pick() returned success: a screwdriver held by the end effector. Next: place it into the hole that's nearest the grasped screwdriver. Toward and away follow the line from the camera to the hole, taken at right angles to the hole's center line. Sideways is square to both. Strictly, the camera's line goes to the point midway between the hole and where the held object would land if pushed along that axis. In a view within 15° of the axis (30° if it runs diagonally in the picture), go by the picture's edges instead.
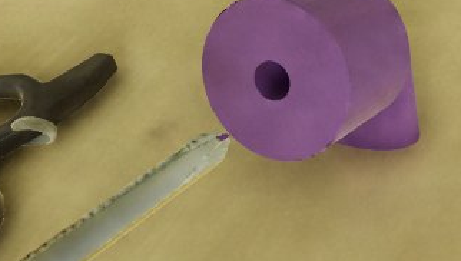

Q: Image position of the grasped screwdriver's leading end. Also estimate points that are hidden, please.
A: (225, 137)
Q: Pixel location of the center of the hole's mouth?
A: (271, 80)
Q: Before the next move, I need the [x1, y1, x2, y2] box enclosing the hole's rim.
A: [254, 60, 290, 100]
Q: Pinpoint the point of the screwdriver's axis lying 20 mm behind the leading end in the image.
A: (142, 197)
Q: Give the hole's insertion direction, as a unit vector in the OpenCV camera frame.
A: [0.39, -0.26, 0.89]
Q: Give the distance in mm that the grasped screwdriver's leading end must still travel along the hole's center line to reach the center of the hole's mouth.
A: 19.5 mm
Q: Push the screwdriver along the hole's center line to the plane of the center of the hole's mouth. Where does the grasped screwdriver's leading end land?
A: (283, 105)
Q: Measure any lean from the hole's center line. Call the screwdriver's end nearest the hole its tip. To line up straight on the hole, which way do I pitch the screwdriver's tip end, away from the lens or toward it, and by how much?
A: Away from the lens, 12°
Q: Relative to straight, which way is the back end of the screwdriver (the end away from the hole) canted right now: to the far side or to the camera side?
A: Far side
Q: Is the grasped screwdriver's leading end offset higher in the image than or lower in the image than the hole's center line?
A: Lower
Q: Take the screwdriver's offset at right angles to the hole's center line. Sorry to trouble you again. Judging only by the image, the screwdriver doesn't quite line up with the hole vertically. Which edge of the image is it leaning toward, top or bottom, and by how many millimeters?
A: Bottom, 5.4 mm
